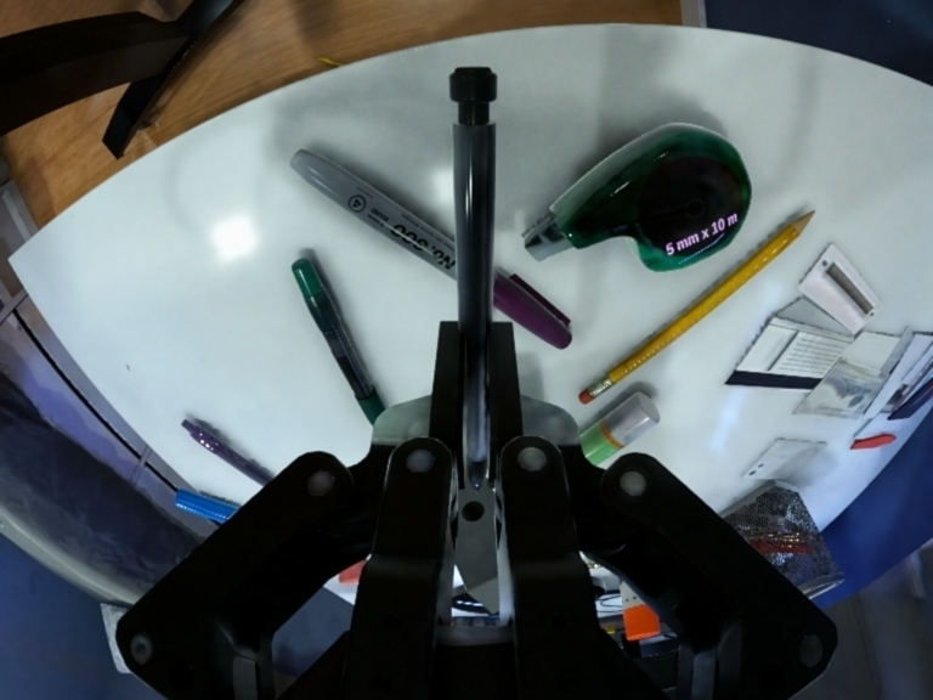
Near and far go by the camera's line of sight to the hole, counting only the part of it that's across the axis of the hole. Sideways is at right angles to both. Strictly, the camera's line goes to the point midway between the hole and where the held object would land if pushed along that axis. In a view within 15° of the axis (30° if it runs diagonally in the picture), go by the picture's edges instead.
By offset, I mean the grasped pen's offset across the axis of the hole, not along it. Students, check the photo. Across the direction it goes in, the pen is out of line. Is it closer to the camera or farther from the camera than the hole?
Farther
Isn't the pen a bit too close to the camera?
No
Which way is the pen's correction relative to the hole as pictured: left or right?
Left
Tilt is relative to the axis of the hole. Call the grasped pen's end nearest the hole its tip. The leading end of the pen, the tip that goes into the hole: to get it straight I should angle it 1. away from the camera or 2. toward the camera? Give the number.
2
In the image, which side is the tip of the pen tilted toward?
Left
